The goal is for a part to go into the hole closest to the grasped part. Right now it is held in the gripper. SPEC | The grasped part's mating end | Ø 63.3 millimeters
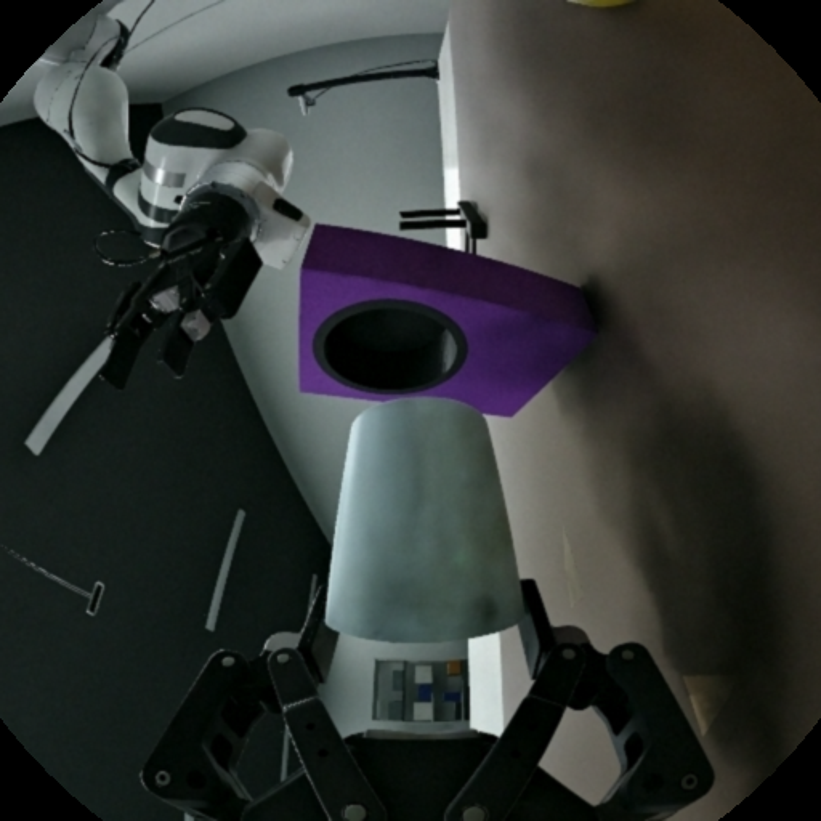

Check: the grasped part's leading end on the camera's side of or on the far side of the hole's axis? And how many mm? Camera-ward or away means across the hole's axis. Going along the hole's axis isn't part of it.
1 mm to the camera's side
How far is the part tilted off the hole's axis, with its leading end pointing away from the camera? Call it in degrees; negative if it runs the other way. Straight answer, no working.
-5.1
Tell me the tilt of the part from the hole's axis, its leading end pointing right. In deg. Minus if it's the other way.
-0.6
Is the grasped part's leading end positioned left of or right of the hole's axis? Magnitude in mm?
14 mm right
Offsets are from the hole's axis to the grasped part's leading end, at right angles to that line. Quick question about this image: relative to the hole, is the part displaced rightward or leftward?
It's displaced rightward.
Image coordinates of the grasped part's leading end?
(419, 420)
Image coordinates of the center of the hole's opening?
(389, 355)
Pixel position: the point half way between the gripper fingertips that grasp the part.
(426, 587)
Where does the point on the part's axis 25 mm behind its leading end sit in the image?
(421, 477)
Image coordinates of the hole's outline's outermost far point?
(391, 389)
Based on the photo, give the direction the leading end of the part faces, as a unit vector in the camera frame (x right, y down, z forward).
[-0.02, -0.92, 0.39]
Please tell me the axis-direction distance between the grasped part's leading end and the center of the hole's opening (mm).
36
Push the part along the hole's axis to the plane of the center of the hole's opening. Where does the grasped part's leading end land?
(417, 354)
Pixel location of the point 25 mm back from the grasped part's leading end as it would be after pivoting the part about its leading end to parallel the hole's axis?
(420, 476)
